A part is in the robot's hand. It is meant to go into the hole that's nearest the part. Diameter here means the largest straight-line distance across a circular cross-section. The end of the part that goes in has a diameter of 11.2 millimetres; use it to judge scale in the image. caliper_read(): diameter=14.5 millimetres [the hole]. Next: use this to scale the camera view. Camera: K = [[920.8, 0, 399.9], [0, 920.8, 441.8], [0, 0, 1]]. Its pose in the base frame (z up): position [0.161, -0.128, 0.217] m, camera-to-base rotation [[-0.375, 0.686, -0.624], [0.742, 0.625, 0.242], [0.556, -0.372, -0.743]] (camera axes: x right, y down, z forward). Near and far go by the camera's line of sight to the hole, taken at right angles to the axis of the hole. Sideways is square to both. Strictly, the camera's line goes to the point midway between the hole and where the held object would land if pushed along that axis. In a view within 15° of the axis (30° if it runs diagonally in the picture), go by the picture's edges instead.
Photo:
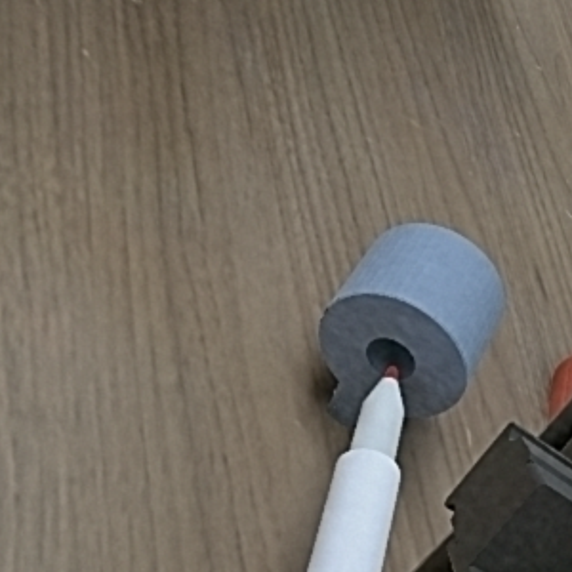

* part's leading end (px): (393, 367)
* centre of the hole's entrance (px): (390, 359)
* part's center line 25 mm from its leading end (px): (377, 431)
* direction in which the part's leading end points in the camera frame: [0.15, -0.71, 0.68]
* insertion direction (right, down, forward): [0.37, -0.69, 0.62]
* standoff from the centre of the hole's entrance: 2 mm
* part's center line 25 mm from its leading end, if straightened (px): (355, 429)
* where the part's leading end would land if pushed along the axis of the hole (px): (396, 362)
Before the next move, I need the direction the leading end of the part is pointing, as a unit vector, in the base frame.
[-0.97, -0.17, -0.16]
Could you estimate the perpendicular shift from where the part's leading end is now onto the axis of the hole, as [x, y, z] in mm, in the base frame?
[0.0, -1.6, -0.6]
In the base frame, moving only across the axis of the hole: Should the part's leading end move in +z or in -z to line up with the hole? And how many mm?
1 mm -z
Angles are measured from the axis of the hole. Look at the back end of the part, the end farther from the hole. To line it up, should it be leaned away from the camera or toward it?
Away
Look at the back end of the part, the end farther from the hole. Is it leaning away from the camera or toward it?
Toward it
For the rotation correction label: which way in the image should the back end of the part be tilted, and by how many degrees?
Left, 12°
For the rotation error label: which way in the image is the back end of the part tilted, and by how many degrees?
Right, 12°
